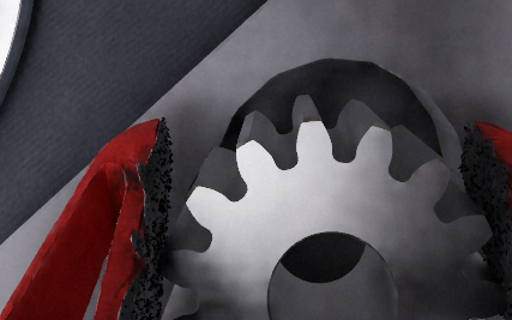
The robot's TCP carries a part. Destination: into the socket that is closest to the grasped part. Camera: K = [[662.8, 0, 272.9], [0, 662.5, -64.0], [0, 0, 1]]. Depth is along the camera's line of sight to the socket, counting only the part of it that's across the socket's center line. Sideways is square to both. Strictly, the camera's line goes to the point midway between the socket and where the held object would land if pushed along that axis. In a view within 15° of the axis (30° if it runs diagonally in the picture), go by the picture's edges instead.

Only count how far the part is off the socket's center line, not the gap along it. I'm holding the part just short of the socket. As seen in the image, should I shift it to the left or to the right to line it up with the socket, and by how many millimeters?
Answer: To the right, 6.0 mm
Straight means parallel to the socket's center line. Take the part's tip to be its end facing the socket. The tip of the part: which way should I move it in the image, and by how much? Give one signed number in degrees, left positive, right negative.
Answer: 2°
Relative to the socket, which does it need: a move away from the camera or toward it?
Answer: toward
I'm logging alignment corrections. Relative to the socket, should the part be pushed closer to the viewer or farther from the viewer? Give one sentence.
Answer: It should be pushed closer to the viewer.
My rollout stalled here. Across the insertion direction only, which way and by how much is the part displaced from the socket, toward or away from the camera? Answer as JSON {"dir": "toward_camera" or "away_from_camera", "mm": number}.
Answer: {"dir": "away_from_camera", "mm": 1.5}
